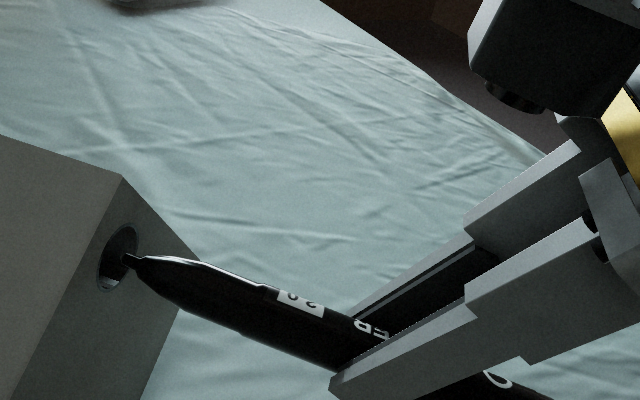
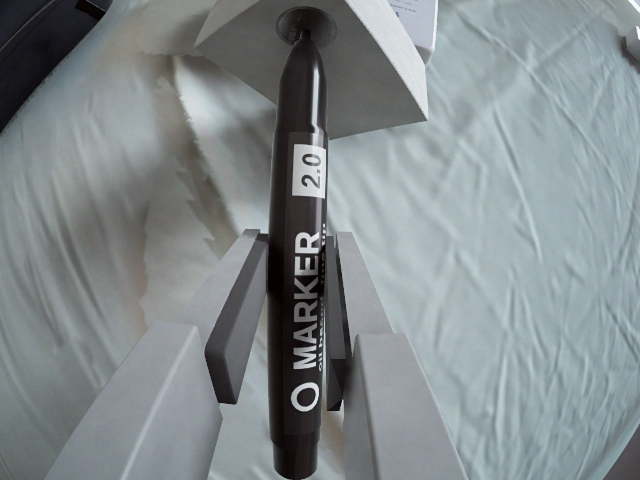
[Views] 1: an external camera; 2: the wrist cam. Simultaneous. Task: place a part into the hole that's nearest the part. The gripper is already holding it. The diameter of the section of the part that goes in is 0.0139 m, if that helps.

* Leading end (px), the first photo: [119, 256]
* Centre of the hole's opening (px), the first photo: [118, 257]
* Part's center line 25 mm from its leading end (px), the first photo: [207, 291]
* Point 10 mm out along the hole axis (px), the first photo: [152, 269]
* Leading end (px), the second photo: [306, 29]
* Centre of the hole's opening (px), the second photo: [306, 29]
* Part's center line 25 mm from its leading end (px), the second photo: [302, 94]
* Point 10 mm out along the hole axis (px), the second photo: [301, 50]
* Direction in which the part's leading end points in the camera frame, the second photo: [0.02, -1.00, 0.03]
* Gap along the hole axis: 0.3 mm
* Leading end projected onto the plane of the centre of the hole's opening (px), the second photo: [306, 28]
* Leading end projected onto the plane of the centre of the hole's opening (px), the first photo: [118, 256]
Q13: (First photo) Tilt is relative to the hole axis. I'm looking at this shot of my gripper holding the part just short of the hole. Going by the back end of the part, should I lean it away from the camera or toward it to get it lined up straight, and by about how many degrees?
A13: Toward the camera, 10°
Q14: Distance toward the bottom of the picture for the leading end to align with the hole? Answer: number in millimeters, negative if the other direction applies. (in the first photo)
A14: 0.3
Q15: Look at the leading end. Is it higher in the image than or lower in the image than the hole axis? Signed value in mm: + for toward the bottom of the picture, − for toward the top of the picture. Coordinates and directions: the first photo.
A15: -0.3
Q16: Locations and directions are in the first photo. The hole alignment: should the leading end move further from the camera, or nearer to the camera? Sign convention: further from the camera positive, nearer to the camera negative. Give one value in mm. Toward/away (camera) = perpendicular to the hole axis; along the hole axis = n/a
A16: 0.2
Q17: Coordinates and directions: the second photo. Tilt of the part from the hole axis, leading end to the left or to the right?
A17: Left
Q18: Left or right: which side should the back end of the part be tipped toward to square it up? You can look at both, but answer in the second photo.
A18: Left
